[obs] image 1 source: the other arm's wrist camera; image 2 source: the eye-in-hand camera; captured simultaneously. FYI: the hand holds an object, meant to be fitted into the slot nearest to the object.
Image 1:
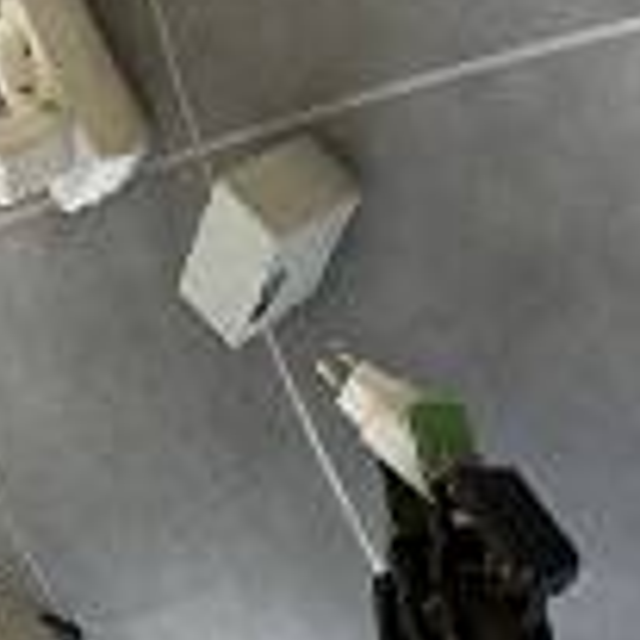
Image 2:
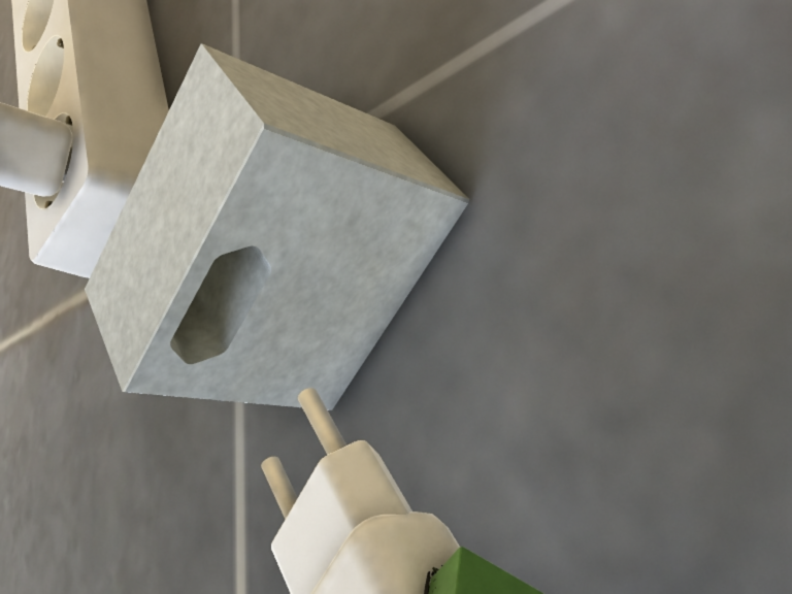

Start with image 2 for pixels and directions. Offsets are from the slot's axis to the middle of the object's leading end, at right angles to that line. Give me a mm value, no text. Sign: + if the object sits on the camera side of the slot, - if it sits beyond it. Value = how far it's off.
-5.7

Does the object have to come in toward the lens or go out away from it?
in

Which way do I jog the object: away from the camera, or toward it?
toward

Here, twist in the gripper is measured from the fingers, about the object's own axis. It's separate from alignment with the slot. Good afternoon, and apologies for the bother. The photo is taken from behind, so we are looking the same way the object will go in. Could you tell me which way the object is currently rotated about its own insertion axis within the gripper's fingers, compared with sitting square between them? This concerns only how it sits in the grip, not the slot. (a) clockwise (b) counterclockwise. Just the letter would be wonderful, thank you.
b

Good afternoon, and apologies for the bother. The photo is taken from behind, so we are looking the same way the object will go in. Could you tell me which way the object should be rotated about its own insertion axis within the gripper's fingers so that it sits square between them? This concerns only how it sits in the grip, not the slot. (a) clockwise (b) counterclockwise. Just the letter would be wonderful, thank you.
a

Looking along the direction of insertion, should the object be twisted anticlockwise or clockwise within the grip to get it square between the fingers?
clockwise
